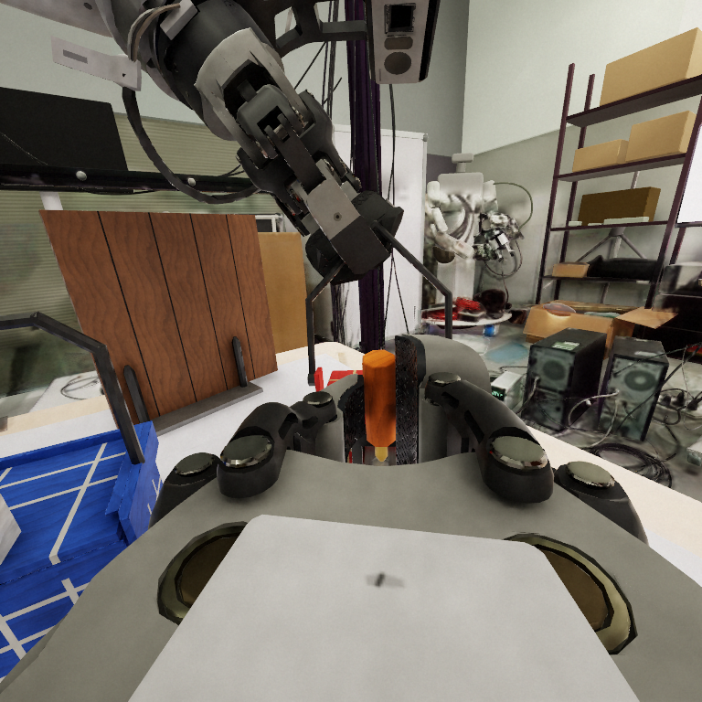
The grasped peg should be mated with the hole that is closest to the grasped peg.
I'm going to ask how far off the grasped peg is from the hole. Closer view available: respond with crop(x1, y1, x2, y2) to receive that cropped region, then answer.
crop(340, 390, 440, 490)
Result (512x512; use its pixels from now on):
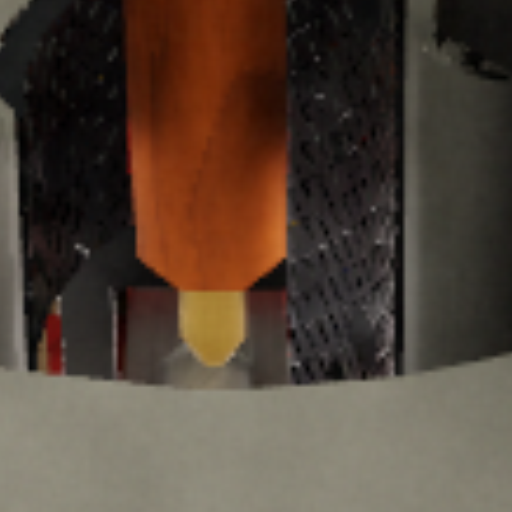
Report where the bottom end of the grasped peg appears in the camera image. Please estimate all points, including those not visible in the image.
(213, 354)
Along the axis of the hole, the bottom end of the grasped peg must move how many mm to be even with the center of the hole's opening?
2.0 mm
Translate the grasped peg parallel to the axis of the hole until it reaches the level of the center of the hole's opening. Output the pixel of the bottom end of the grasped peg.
(214, 371)
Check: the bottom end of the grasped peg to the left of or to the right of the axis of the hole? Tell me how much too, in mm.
0.8 mm right
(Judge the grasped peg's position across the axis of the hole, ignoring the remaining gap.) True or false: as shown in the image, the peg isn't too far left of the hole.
True
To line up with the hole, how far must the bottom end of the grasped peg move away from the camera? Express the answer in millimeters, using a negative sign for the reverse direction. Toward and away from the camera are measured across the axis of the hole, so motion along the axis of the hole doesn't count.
-0.5
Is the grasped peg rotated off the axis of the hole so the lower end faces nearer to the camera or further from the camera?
Further
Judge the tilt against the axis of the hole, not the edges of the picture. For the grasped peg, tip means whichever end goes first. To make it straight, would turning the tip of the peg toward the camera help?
Yes
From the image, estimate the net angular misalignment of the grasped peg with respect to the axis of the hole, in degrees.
11.7
